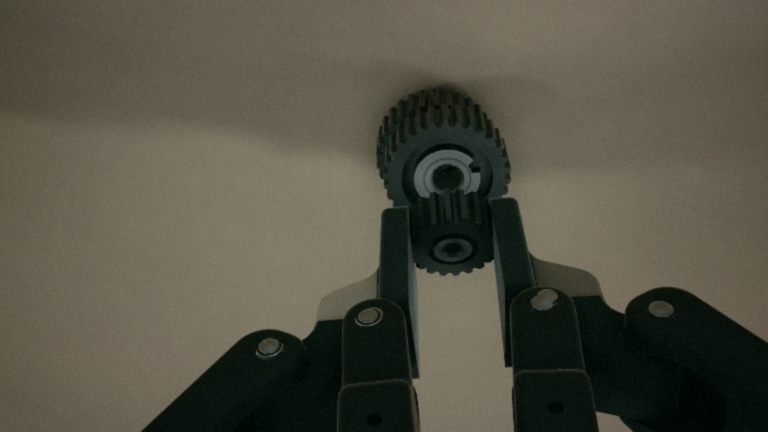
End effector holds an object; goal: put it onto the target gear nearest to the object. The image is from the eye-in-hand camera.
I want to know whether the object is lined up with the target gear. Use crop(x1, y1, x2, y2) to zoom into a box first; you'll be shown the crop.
crop(310, 80, 580, 350)
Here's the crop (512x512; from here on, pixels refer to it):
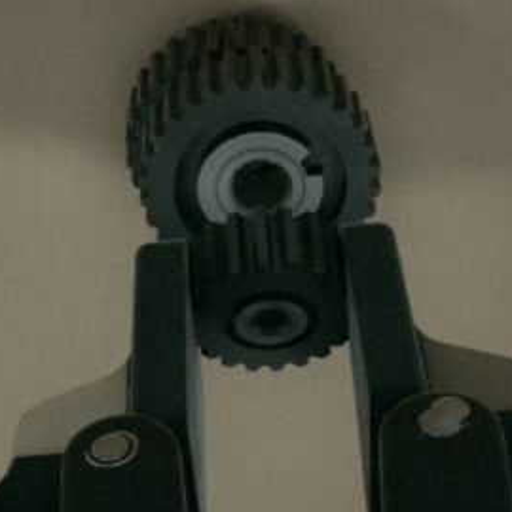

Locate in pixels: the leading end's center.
(265, 262)

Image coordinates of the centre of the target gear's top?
(259, 187)

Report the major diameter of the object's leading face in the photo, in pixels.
175

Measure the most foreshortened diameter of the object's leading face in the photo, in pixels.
110

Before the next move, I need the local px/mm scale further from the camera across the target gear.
6.5

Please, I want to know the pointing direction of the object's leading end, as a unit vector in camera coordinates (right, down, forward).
[-0.02, -0.77, 0.64]

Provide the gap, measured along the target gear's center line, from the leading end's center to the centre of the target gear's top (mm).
13.4

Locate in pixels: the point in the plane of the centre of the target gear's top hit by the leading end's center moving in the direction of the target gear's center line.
(261, 209)

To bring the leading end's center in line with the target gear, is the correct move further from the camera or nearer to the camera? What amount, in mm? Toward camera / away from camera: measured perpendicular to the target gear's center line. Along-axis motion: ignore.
3.4 mm nearer

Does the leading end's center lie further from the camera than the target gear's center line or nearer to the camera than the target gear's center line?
Further

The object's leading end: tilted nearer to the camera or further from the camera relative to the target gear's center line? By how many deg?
19° nearer

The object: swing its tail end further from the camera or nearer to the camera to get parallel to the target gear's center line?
Nearer

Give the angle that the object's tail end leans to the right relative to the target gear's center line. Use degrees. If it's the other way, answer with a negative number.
0
